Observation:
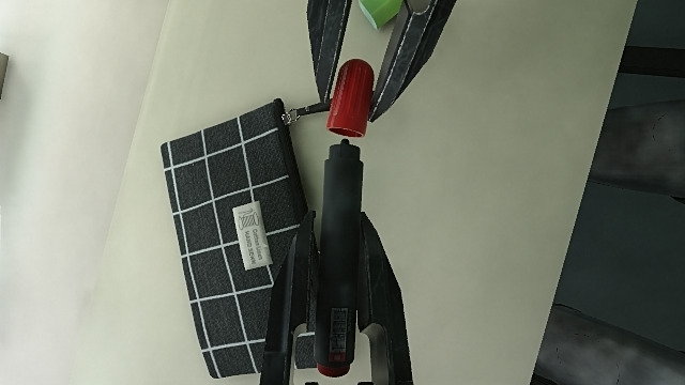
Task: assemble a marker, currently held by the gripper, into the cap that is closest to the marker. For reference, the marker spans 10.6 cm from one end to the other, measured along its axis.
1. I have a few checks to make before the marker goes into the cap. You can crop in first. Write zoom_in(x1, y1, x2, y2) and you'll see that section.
zoom_in(270, 120, 420, 270)
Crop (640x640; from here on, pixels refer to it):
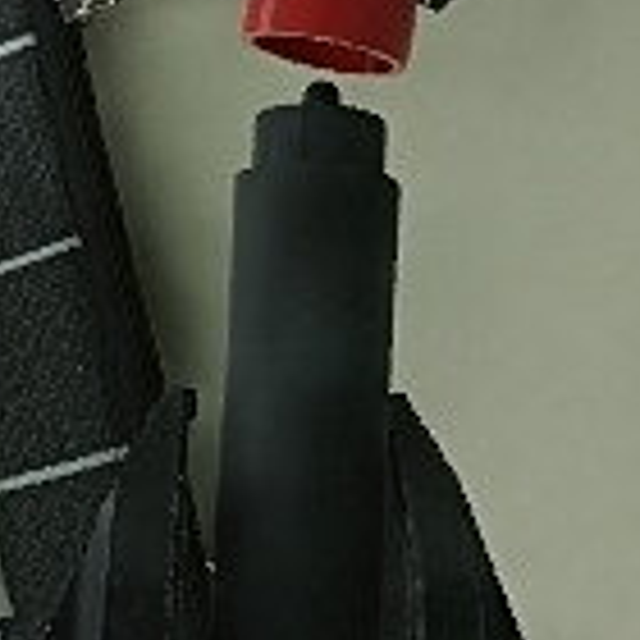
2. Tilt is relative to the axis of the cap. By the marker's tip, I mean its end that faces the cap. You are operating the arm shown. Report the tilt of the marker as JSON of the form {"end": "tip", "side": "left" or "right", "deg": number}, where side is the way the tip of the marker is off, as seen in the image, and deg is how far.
{"end": "tip", "side": "left", "deg": 8}
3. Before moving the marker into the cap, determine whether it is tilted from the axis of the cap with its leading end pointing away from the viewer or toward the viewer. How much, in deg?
Away, 10 deg
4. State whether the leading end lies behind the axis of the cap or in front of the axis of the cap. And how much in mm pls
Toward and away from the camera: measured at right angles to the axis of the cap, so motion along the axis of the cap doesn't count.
Hard to tell from this view: somewhere between 3.0 mm in front and 9.0 mm behind. A closer look or another angle would help.
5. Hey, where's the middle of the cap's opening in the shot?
(323, 55)
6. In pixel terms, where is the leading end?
(322, 80)
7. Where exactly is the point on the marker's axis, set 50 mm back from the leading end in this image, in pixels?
(299, 521)
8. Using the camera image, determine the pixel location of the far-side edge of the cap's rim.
(320, 68)
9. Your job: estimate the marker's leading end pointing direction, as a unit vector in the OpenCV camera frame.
[0.05, -0.99, 0.14]
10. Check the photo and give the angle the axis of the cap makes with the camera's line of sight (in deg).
79 deg
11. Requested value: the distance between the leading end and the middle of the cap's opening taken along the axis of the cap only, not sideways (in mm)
2.8 mm
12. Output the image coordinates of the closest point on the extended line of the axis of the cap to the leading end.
(318, 79)
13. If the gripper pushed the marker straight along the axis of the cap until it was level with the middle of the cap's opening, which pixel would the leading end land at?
(327, 56)
